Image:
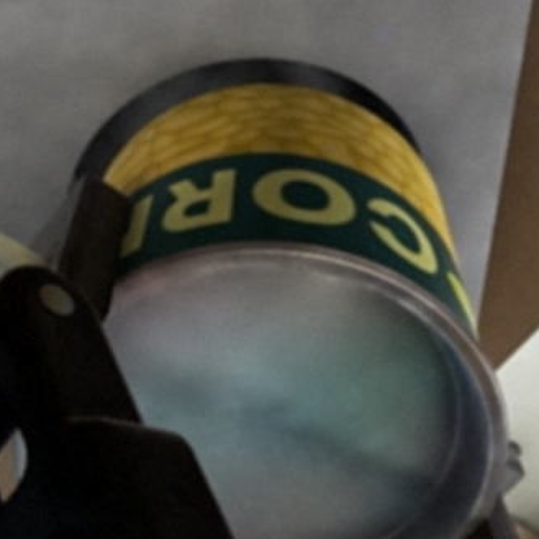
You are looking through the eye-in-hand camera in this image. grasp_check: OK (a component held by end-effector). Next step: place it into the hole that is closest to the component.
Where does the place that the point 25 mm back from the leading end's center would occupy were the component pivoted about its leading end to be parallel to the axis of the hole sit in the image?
[286, 341]

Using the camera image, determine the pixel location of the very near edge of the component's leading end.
[244, 84]

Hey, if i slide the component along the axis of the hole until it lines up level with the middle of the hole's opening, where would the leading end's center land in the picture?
[265, 223]

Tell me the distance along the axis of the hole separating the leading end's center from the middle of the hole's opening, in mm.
7

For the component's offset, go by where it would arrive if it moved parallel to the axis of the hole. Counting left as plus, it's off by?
-2 mm

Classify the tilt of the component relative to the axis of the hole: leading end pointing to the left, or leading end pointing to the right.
Right

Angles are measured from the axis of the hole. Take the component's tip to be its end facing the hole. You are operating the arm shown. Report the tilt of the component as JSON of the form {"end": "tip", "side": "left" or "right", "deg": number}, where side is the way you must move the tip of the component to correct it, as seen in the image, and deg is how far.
{"end": "tip", "side": "left", "deg": 6}

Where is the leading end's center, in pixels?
[269, 246]

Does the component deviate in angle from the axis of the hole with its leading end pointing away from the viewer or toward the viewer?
Away

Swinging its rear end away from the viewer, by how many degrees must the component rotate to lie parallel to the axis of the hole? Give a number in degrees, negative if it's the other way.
+8

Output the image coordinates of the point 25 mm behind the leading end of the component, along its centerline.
[266, 326]

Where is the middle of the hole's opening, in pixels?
[252, 219]
